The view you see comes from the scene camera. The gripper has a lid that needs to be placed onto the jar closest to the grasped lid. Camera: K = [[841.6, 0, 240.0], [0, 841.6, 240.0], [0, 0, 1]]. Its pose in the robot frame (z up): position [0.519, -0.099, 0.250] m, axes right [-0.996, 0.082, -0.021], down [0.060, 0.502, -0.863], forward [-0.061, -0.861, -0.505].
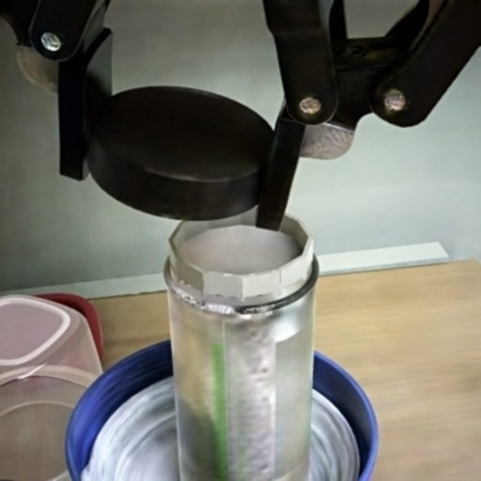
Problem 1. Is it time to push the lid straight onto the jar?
No. Swing the lid's back end 10° to the left and 6° away from the viewer, pivoting on its bottom. Move the lid 16.7 mm to the right and 13.6 mm away from the viewer. Then push it straight on.
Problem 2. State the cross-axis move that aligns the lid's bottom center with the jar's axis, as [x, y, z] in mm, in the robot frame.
[-17.1, -13.1, 0.0]
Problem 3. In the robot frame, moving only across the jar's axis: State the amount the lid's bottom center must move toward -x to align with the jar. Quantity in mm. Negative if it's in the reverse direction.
17.1
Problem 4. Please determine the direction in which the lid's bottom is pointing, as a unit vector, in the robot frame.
[0.17, -0.11, -0.98]
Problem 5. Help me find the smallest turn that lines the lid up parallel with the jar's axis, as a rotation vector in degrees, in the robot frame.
[7, 10, 0]
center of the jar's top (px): (241, 238)
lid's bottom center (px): (180, 167)
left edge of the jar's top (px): (169, 241)
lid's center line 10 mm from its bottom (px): (184, 135)
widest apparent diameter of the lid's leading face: 185 px
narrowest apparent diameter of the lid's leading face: 97 px
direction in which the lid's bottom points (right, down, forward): [-0.16, 0.80, 0.58]
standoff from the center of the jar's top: 31.1 mm
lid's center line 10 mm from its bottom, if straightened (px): (177, 133)
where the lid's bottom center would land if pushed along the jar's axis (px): (186, 264)
